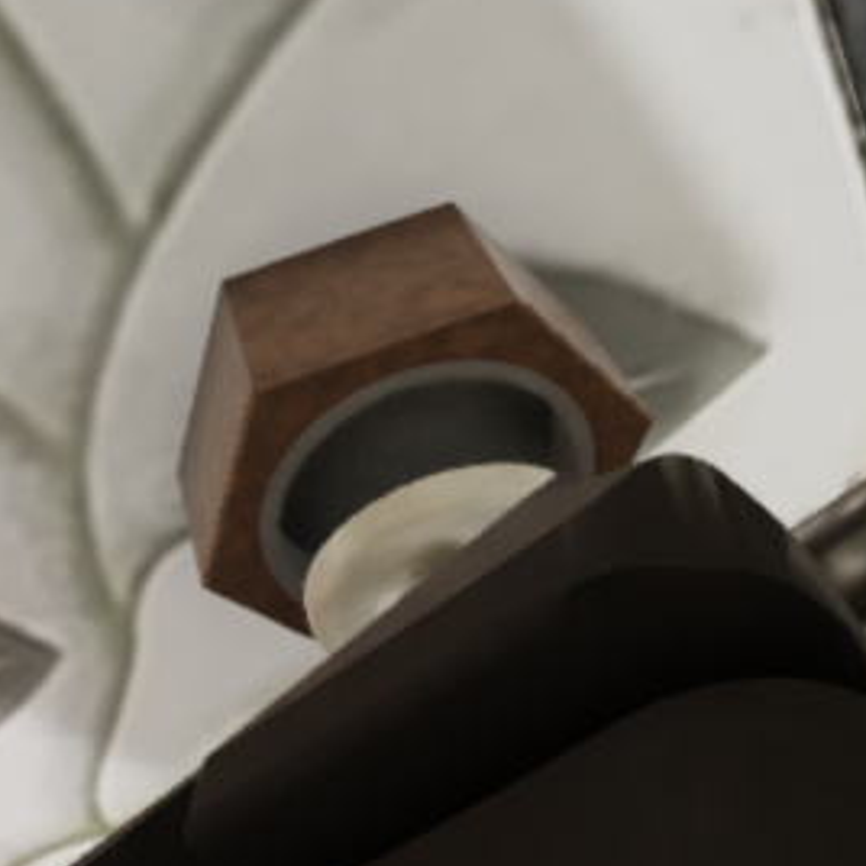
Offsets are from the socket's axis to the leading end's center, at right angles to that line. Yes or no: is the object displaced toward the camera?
No
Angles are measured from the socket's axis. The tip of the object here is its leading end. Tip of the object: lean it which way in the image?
Left
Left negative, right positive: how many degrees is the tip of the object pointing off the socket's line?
3°
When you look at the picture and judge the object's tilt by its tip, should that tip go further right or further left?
The tip should go further left.
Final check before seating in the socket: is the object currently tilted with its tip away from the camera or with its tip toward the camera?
It is tilted with its tip 8° toward the camera.
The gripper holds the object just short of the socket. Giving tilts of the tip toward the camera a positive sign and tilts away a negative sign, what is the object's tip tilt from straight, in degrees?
+8°
